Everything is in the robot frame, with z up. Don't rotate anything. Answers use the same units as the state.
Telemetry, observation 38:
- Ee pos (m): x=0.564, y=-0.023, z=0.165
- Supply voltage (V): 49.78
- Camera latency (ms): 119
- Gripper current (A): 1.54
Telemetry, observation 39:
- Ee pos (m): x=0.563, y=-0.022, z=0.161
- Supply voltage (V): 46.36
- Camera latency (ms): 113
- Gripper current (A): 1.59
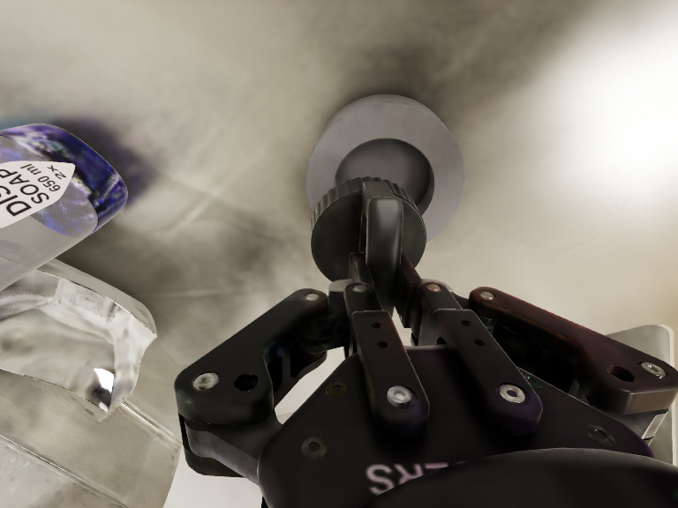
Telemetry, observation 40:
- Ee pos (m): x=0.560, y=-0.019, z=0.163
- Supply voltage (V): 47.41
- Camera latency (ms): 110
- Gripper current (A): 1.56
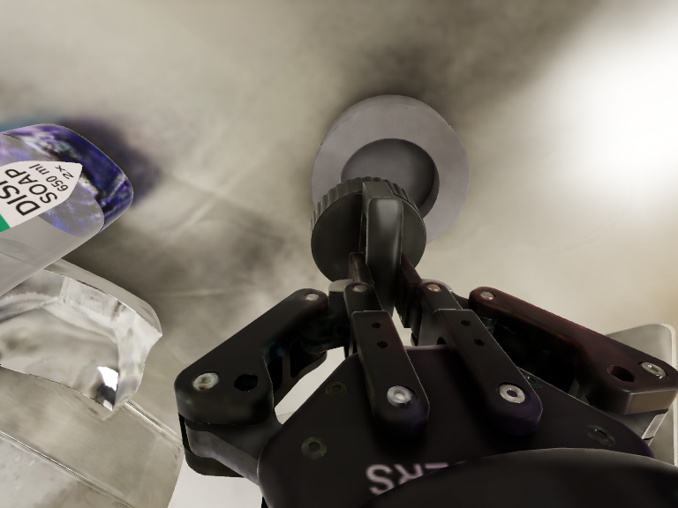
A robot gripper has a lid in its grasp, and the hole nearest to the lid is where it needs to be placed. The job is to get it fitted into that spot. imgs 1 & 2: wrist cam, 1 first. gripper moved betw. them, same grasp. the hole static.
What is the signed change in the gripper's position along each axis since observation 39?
x=-0.003, y=0.003, z=0.002
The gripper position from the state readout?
x=0.560, y=-0.019, z=0.163
